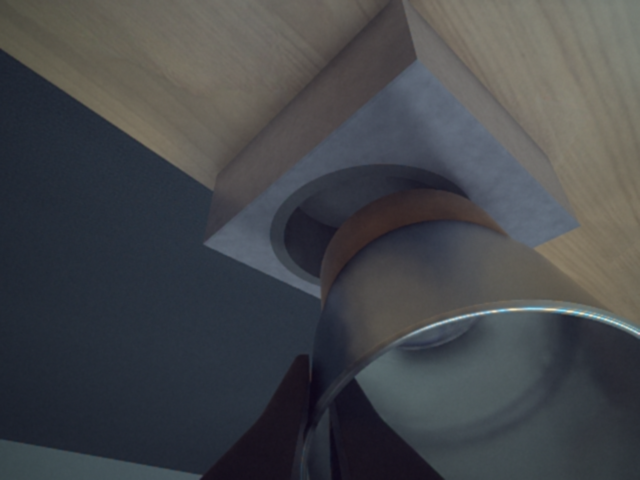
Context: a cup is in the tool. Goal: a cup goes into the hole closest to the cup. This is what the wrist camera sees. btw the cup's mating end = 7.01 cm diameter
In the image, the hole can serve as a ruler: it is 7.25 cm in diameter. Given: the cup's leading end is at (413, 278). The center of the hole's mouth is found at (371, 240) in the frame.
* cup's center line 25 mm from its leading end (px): (429, 315)
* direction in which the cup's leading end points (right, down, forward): [0.00, -0.39, 0.92]
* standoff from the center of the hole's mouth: 23.1 mm
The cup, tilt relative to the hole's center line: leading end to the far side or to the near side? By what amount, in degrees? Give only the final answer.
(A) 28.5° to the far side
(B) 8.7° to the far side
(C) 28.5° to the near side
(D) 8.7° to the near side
A
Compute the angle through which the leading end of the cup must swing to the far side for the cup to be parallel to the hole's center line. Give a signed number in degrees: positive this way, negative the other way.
-28.5
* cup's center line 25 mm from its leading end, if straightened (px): (424, 341)
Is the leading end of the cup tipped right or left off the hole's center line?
left
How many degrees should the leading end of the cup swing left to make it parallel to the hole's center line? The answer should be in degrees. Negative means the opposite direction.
-5.4
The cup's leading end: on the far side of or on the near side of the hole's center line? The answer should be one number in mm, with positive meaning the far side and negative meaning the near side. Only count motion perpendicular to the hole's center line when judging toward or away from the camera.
-3.7
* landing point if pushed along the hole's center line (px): (406, 230)
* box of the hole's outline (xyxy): [283, 176, 462, 286]
